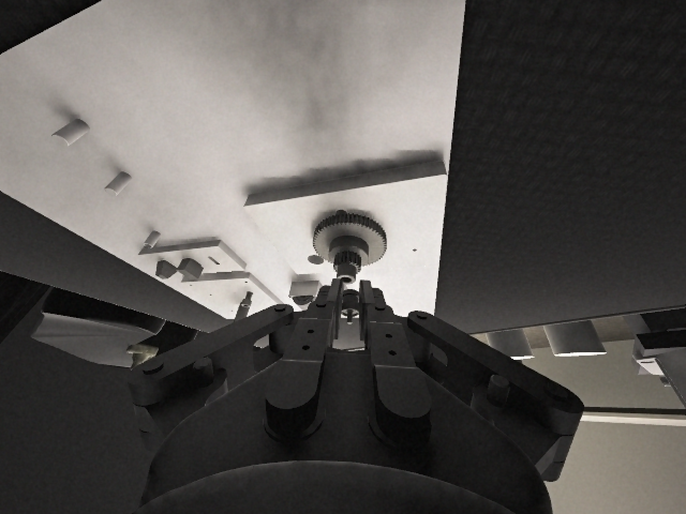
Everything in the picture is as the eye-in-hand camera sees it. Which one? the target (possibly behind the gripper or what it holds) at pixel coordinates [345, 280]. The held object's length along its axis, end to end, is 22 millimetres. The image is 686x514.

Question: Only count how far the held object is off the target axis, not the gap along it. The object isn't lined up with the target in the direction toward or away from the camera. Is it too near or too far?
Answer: Too near
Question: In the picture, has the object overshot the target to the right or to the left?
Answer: It has overshot to the right.
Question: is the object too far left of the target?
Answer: no
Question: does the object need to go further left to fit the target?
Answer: yes
